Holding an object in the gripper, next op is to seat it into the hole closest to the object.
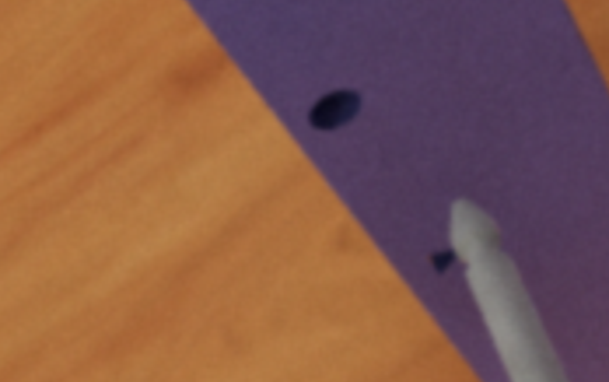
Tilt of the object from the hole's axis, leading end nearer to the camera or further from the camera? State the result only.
further
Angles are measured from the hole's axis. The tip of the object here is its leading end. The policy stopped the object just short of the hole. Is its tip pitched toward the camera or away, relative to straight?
Its tip is pitched away from the camera.
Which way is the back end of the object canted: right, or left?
It's canted left.
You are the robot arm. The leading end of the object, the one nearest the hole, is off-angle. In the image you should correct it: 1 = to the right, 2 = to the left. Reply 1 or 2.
2
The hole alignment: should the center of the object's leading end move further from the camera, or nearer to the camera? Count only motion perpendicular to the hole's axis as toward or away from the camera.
nearer
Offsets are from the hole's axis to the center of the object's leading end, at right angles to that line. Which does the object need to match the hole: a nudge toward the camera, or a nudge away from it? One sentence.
It needs a nudge toward the camera.
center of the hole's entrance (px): (335, 110)
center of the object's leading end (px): (460, 203)
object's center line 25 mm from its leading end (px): (525, 349)
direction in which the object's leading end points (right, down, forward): [-0.27, -0.61, 0.74]
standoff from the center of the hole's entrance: 19.1 mm
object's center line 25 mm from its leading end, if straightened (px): (544, 358)
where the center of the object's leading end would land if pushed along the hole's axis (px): (402, 97)
